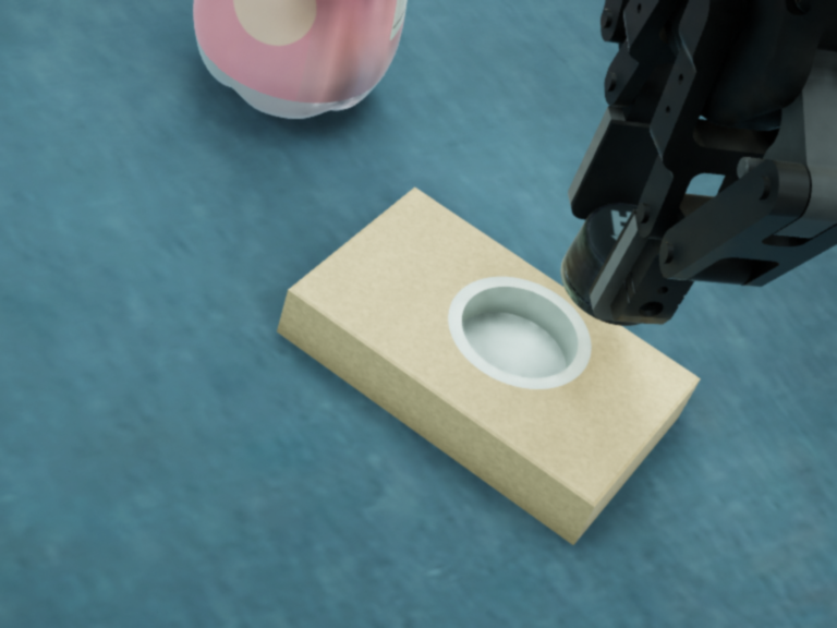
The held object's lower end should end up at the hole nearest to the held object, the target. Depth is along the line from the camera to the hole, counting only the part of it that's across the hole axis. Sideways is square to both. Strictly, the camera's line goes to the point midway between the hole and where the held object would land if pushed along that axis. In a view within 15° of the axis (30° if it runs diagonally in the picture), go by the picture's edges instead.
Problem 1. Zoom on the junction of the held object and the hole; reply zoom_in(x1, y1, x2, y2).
zoom_in(400, 130, 750, 480)
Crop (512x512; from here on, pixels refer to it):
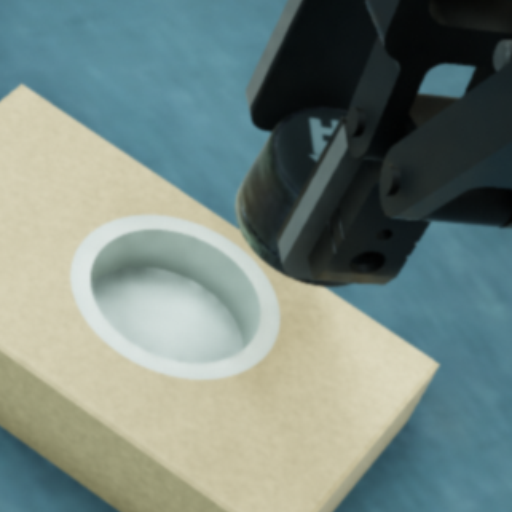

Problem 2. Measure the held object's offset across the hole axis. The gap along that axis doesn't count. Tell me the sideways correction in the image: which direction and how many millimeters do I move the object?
Left, 18.1 mm

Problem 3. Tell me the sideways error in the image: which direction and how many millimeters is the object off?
Right, 18.1 mm

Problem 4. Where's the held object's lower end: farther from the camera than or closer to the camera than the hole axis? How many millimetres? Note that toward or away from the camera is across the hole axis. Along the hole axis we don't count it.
Farther, 9.6 mm

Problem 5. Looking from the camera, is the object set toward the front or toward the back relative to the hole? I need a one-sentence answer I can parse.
It is set toward the back.

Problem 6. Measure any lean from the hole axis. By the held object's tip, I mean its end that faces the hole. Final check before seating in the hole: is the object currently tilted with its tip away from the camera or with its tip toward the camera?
It is tilted with its tip 4.1° away from the camera.

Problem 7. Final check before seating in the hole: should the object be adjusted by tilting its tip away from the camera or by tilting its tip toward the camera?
It should be adjusted by tilting its tip 4.1° toward the camera.

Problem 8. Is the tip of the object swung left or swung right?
It's swung left.

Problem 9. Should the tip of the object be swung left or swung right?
It should be swung right.

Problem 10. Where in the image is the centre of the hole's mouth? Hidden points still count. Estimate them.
(176, 294)

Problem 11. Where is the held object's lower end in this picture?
(309, 224)

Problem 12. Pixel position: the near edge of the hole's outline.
(148, 352)

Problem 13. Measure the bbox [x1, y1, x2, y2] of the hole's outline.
[90, 229, 260, 363]

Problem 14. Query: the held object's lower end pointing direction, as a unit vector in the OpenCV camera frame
[-0.25, 0.60, 0.76]

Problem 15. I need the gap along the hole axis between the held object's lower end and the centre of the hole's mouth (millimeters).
22.8 mm

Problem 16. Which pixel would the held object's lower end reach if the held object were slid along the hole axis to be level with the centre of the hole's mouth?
(272, 302)

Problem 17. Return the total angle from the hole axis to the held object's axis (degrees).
4.6 degrees
